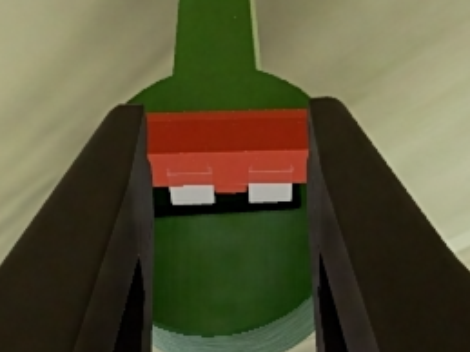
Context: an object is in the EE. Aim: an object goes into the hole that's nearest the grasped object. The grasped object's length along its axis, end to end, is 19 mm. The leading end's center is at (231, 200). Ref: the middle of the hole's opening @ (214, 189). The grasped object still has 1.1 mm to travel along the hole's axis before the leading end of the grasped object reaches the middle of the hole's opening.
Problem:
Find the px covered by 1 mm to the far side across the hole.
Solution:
8.2
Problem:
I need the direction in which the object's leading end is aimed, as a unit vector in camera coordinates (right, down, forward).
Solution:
[-0.01, 0.56, 0.83]
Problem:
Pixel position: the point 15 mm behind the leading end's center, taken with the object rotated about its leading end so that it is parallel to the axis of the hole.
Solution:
(216, 149)
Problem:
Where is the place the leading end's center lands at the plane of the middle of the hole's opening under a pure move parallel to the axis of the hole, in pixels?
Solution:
(232, 204)
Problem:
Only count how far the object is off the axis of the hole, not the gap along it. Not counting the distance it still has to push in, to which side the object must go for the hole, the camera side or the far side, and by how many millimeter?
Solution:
To the far side, 2.3 mm.
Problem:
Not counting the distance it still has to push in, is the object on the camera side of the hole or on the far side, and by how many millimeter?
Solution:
On the camera side, 2.3 mm.
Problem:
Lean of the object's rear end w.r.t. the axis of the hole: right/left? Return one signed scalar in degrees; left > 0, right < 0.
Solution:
-4.6
